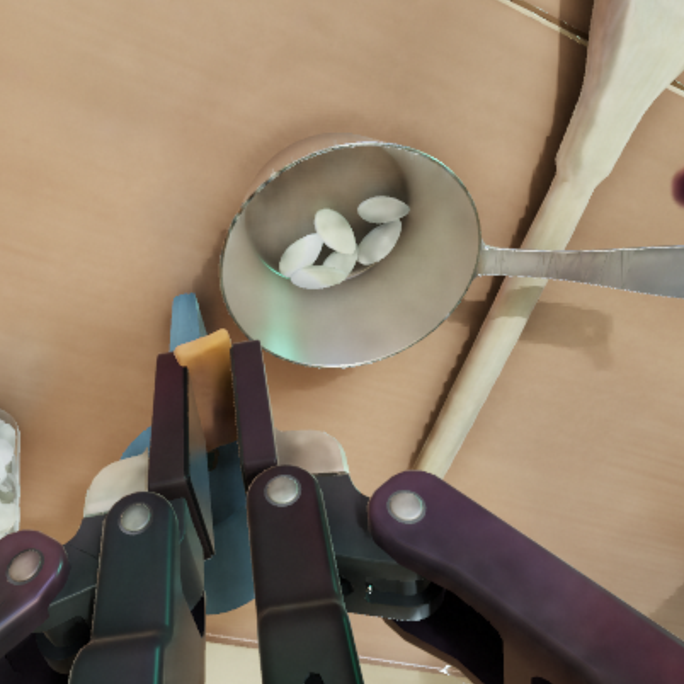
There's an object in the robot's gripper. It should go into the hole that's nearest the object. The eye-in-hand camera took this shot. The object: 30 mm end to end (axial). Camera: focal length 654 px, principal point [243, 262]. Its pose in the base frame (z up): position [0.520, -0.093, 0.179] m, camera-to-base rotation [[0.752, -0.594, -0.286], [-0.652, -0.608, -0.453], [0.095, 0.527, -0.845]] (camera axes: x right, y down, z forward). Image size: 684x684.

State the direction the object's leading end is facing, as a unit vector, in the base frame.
[-0.55, -0.83, 0.07]
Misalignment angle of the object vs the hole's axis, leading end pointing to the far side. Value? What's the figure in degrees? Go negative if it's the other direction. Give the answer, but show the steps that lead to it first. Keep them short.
Leading end at [223, 443]
20 mm back along its center line: [209, 376]
If it were straight, that would be at [203, 381]
The difference has a component of 3.2 px to the far side
At about 3.05 px/mm, that's 3.2 / 3.05 = 1.0 mm
Its back end leans asin(1.0 / 20) = 3° that way, so its leading end points to the near side
Answer: -3
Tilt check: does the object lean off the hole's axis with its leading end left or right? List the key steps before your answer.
Leading end at [223, 443]
20 mm back along its center line: [209, 376]
If it were straight, that would be at [203, 381]
The difference has a component of 7.5 px right
At about 4.61 px/mm, that's 7.5 / 4.61 = 1.6 mm
Its back end leans asin(1.6 / 20) = 5° that way, so its leading end points left
Answer: Left
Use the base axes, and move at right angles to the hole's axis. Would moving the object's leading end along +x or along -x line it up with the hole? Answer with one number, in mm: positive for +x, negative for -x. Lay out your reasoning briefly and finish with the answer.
Move right ≈ -9.5 mm, along [0.85, -0.48, -0.20]
Move to the far side ≈ 1.3 mm, along [-0.18, 0.10, -0.98]
x: -9.5 × 0.85 + 1.3 × -0.18 = -8.3 mm
Answer: -8.3
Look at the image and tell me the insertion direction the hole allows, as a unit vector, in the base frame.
[-0.49, -0.87, 0.00]
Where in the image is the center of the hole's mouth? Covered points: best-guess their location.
[188, 466]
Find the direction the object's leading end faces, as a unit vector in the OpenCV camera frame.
[0.13, 0.87, 0.48]
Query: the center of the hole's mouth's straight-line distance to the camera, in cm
16.3 cm
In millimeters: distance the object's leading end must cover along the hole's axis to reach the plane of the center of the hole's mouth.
4.4 mm
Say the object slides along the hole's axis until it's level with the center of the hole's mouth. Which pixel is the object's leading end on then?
[227, 455]
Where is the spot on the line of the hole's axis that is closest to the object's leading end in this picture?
[183, 453]
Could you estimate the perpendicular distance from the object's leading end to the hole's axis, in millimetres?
9.6 mm
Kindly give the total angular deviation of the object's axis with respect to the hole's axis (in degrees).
6°
